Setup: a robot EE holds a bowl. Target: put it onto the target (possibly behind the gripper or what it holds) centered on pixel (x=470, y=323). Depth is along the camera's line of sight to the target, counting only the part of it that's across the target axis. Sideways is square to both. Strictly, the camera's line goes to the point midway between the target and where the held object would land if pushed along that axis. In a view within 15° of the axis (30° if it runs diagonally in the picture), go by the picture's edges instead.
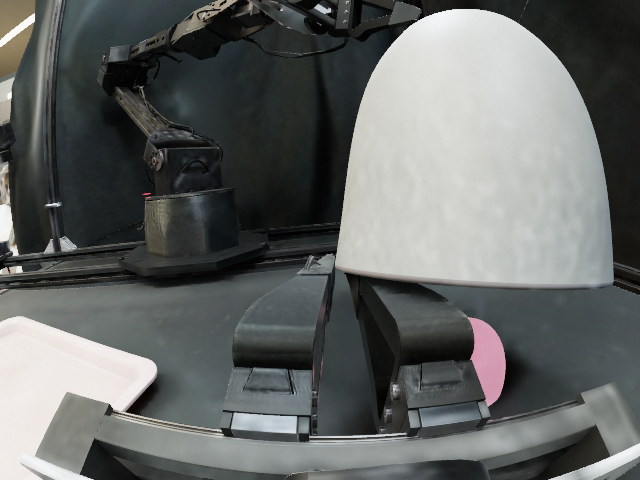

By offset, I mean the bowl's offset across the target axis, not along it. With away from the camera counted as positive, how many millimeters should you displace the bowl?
2 mm
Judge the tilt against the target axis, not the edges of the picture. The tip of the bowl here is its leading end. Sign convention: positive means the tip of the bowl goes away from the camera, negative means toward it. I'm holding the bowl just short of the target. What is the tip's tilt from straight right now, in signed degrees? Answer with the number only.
-14.9
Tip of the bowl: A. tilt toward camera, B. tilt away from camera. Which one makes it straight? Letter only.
B
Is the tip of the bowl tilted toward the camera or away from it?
toward
